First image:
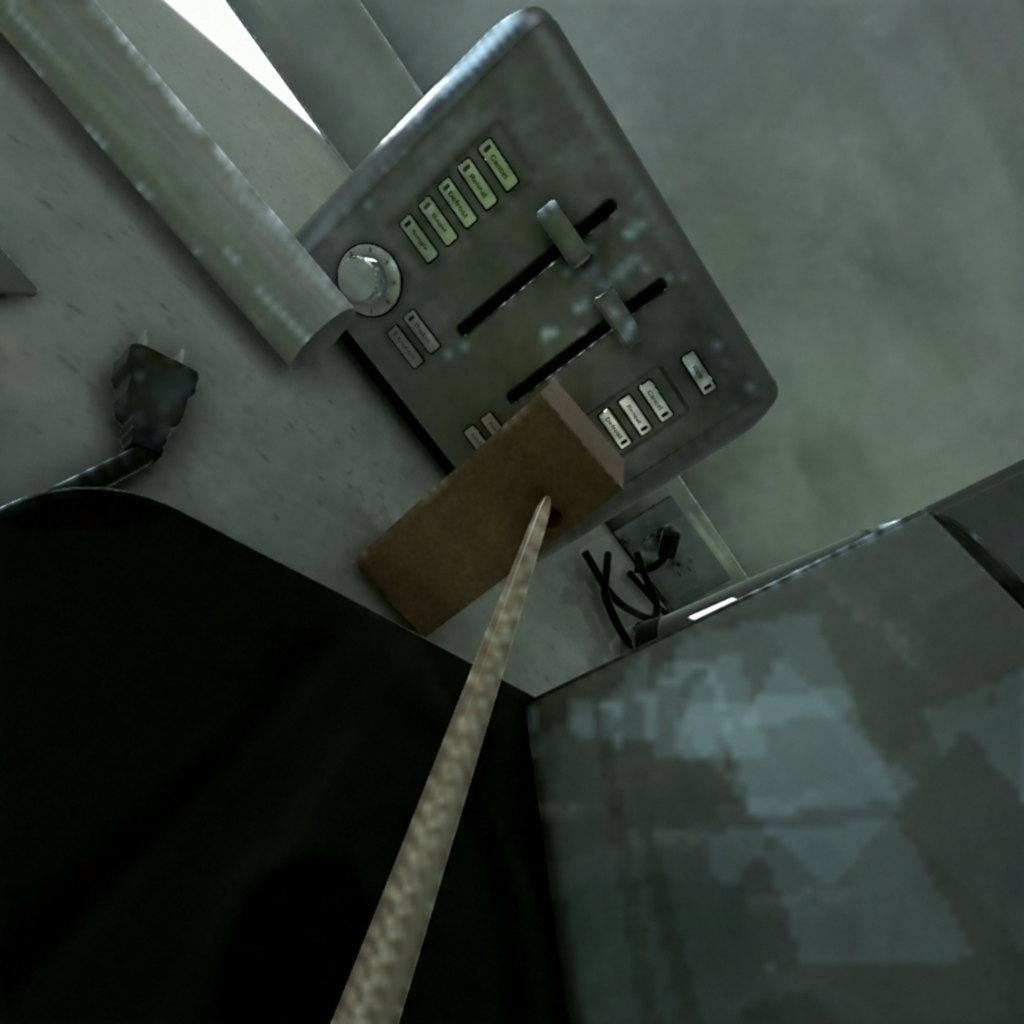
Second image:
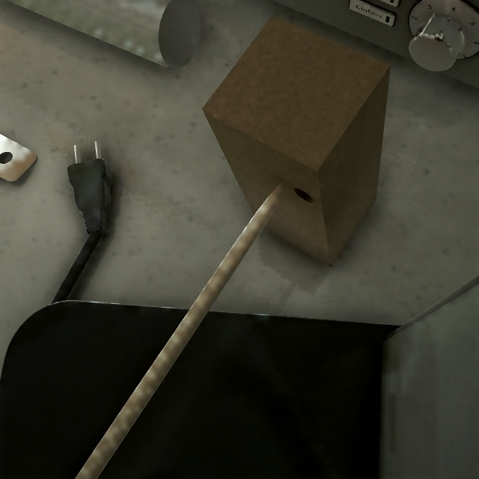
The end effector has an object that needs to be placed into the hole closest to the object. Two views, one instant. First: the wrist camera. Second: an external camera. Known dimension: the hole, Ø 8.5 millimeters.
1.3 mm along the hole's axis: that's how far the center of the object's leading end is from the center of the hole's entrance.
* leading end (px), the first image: (547, 498)
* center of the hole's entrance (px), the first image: (551, 518)
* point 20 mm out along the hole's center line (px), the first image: (544, 538)
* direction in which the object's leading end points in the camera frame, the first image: [0.17, -0.35, 0.92]
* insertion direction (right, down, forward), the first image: [0.20, -0.34, 0.92]
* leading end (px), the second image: (283, 183)
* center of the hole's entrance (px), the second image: (303, 195)
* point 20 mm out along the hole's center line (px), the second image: (273, 239)
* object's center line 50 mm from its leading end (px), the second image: (206, 298)
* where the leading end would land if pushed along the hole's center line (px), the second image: (285, 181)
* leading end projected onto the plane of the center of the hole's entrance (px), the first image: (547, 497)

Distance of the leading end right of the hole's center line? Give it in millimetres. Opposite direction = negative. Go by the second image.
-8.5

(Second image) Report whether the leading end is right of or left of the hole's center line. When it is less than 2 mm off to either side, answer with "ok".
left

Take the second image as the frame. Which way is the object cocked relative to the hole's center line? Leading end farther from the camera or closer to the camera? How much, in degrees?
farther, 1.1°

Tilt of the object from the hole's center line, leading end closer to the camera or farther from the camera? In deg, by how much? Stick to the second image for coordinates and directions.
farther, 1.1°

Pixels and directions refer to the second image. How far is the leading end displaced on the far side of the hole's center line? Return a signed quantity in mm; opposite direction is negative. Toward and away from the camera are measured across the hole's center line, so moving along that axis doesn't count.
-1.9

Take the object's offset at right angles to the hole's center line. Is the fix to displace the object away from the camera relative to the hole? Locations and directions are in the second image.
Yes

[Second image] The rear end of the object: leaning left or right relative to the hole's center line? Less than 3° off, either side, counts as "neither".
neither
